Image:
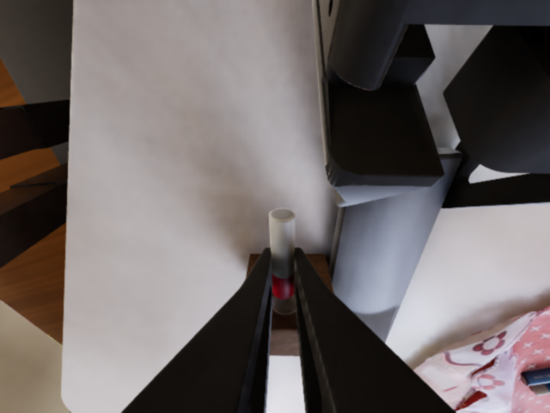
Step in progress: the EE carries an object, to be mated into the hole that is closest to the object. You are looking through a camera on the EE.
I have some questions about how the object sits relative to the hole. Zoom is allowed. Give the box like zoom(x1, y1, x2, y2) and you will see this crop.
zoom(230, 240, 330, 340)
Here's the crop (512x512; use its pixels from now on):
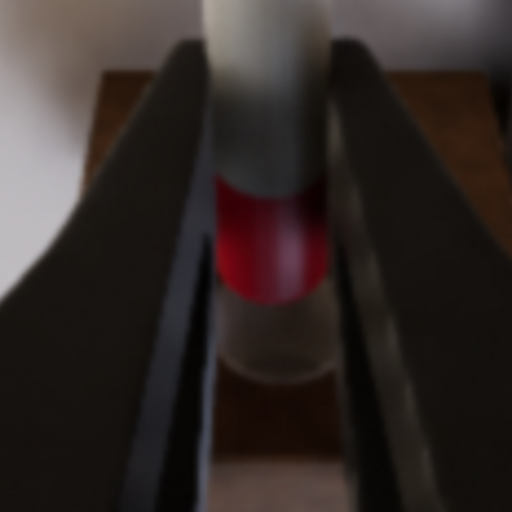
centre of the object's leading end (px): [272, 270]
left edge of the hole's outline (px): [213, 318]
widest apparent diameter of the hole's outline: 135 px
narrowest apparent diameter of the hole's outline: 112 px
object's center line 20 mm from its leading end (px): [269, 107]
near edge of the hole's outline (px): [281, 378]
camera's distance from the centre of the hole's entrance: 12.4 cm
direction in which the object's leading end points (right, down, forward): [0.03, 0.87, 0.49]
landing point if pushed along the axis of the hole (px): [273, 305]
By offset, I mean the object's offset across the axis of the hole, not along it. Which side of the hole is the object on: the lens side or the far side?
the far side
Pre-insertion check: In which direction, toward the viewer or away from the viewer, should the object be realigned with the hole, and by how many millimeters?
Toward the viewer, 1.5 mm
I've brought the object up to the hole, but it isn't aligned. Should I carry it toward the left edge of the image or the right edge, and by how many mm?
The right edge, 0.7 mm
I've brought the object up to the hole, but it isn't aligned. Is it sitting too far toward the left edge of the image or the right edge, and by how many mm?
The left edge, 0.7 mm
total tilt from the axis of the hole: 1 degree
